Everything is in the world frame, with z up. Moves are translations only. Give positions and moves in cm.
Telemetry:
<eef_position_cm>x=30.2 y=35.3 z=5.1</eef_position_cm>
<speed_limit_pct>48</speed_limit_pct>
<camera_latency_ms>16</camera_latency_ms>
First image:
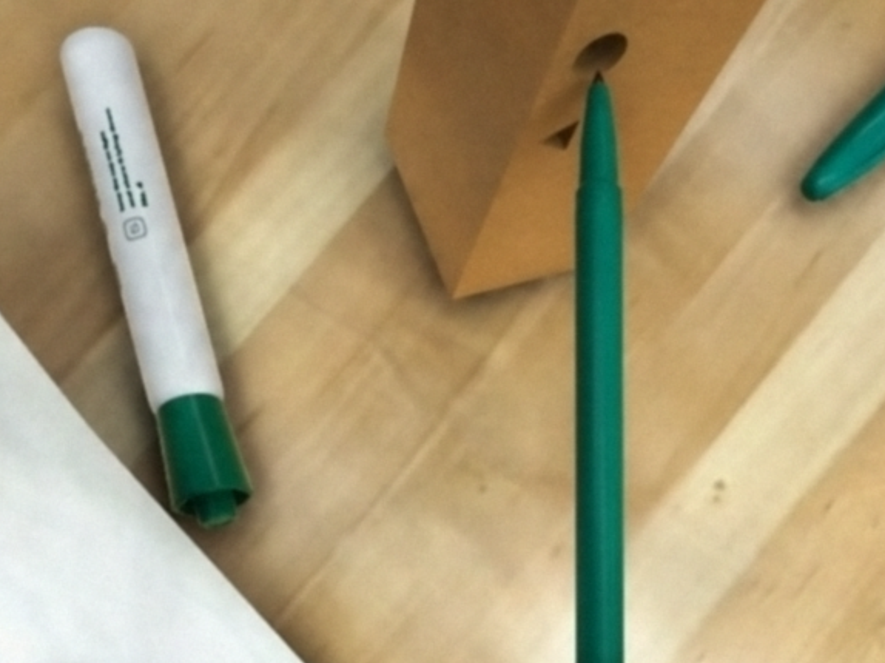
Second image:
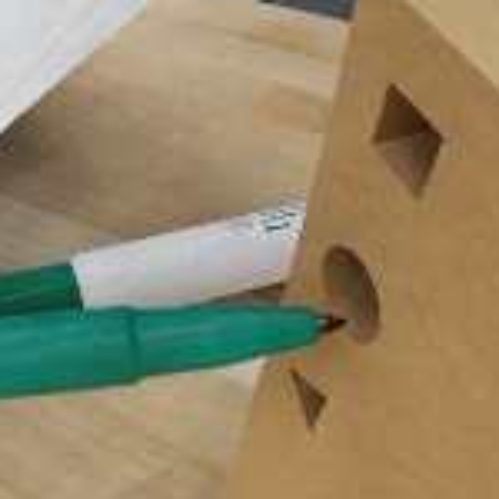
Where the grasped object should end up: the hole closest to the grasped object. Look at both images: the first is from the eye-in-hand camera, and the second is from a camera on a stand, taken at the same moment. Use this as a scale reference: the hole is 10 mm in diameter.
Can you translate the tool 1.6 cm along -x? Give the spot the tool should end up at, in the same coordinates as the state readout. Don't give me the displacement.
x=28.6 y=35.3 z=5.1
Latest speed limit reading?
48%
